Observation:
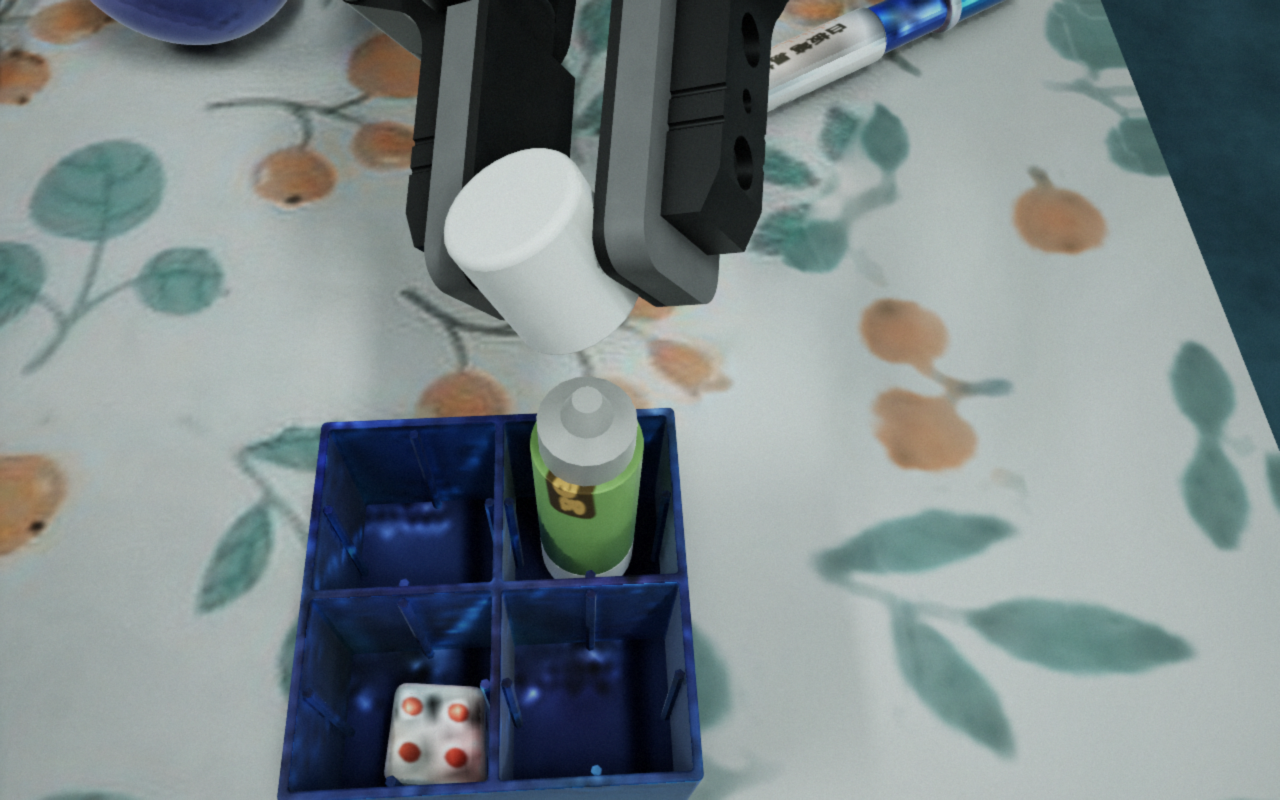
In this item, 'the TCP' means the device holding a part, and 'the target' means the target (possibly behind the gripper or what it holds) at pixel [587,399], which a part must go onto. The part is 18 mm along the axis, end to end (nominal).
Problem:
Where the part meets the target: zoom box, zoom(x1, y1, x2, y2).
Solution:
zoom(450, 170, 830, 550)
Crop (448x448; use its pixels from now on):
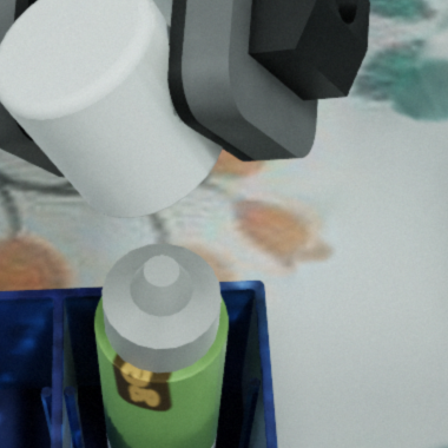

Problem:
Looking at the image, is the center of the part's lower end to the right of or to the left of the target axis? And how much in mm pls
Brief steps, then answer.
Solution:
Bottom at x=151, y=150, target at x=161, y=270
Gap along the axis ≈ 21.4 mm
Pushed straight on, it lands at x=152, y=248
Its miss has a component of 8.8 px to the left
Scale that way ≈ 8.11 px/mm
Offset = 8.8 / 8.11 = 1.1 mm
=> left, 1.1 mm

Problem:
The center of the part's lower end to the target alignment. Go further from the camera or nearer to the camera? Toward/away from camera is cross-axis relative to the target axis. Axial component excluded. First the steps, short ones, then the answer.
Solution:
Bottom at x=151, y=150, target at x=161, y=270
Gap along the axis ≈ 21.4 mm
Pushed straight on, it lands at x=152, y=248
Its miss has a component of 22.2 px further from the camera
Scale that way ≈ 7.08 px/mm
Offset = 22.2 / 7.08 = 3.1 mm
=> nearer

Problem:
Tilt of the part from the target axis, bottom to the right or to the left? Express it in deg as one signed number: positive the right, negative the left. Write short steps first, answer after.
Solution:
Bottom at x=151, y=150
10 mm back along its center line: x=108, y=92
If it were straight, that would be at x=151, y=94
The difference has a component of 43.4 px to the left
At about 9.9 px/mm, that's 43.4 / 9.9 = 4.4 mm
Its tail end leans asin(4.4 / 10) = 26° that way, so its bottom points to the right
=> 26

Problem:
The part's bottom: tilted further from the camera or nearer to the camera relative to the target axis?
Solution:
nearer
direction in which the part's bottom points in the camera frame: [0.40, 0.52, 0.76]
